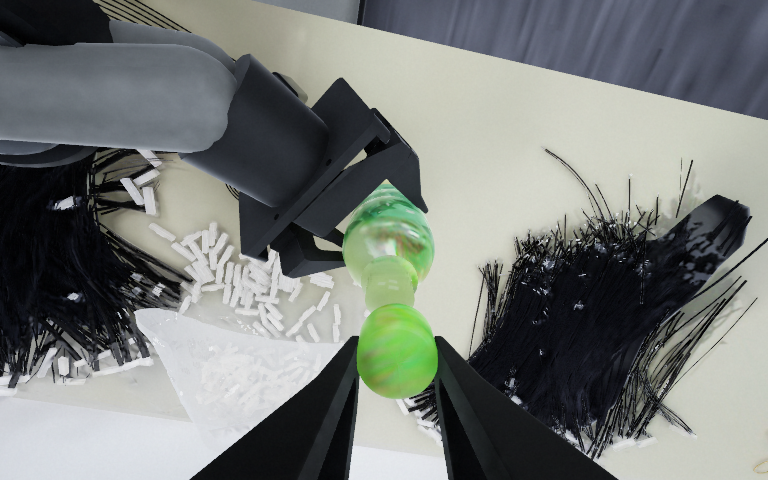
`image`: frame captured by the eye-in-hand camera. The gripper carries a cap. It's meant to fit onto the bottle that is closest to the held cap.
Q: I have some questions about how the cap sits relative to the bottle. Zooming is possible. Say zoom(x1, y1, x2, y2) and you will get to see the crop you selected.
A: zoom(310, 250, 470, 410)
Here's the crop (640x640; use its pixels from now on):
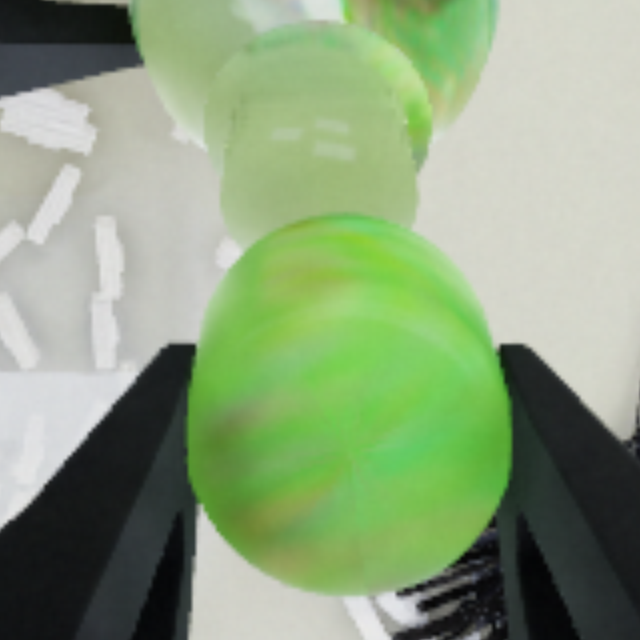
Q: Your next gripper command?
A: Tilt the cap's back end 15° away from the camera, pivoting on its leading end. Move the cap 0.0024 m left and 0.0029 m towards the camera. Then guide it straight on.
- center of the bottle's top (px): (319, 201)
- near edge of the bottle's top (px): (317, 112)
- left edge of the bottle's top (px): (218, 202)
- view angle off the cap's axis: 26°
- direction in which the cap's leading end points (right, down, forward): [0.02, -0.12, 0.99]
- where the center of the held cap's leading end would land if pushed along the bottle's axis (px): (339, 220)
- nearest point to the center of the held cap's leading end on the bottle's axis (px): (320, 327)
